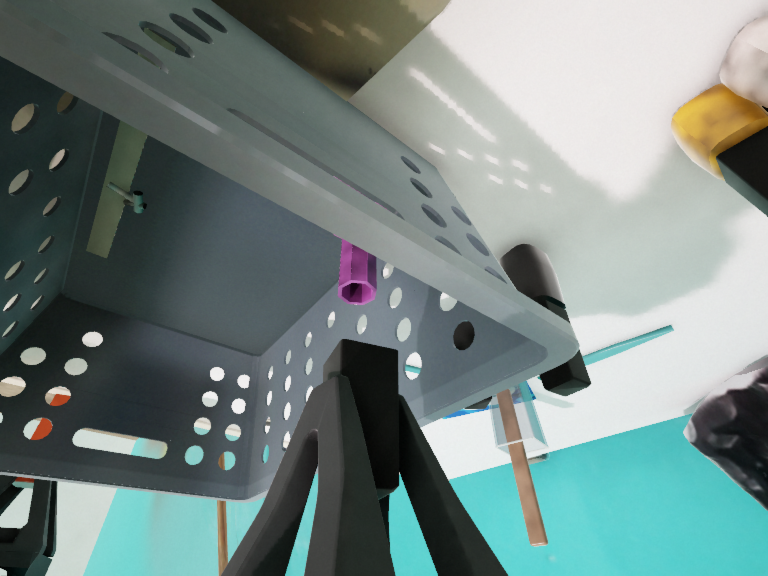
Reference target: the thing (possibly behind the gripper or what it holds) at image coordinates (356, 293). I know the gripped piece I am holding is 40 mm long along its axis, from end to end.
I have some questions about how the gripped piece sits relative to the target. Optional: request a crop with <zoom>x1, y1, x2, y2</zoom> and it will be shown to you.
<zoom>260, 240, 460, 440</zoom>
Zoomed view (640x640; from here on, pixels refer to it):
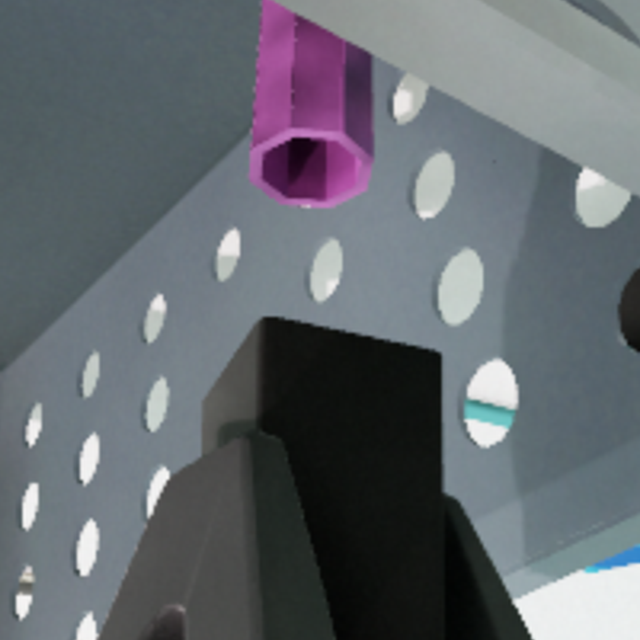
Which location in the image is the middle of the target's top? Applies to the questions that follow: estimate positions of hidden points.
(310, 169)
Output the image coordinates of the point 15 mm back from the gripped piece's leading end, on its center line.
(318, 521)
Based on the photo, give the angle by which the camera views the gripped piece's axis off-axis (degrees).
60 degrees
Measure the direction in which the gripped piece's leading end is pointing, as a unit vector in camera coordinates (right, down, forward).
[-0.04, -0.76, 0.64]
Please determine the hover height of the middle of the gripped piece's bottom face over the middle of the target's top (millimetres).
27.9 mm
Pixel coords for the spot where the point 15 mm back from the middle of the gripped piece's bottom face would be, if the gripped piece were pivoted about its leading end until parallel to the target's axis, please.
(316, 521)
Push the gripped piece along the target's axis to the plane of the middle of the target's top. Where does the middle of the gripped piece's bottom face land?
(324, 170)
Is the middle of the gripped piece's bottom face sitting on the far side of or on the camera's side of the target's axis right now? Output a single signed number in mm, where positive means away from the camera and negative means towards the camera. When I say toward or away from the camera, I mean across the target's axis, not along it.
0.1
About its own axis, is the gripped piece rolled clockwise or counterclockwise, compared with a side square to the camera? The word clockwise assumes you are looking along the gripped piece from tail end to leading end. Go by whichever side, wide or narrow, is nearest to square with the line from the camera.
clockwise
